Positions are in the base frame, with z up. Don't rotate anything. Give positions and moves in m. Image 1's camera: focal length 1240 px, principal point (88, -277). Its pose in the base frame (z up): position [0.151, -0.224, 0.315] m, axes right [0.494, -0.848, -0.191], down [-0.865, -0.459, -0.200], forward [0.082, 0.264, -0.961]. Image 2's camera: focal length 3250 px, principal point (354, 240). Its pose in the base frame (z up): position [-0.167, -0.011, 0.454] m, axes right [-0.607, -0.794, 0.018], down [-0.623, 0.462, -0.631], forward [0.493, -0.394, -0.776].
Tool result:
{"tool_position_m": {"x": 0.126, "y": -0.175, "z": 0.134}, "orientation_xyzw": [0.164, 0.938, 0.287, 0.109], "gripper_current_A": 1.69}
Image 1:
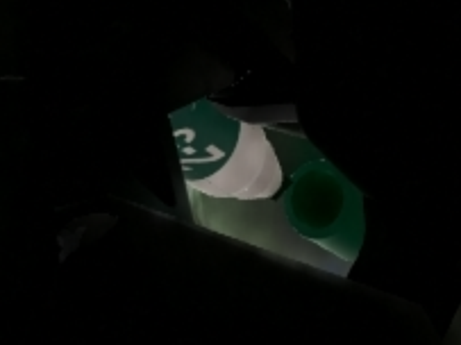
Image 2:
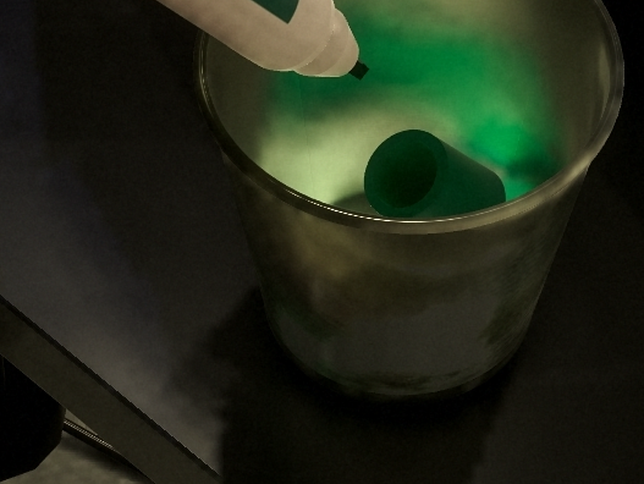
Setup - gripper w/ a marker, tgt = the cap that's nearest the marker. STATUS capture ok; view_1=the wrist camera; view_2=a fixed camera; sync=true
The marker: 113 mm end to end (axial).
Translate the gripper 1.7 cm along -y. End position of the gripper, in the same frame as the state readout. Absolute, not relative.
{"x": 0.126, "y": -0.192, "z": 0.134}
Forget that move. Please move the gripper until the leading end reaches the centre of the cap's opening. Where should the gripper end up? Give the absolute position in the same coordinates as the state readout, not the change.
{"x": 0.123, "y": -0.183, "z": 0.105}
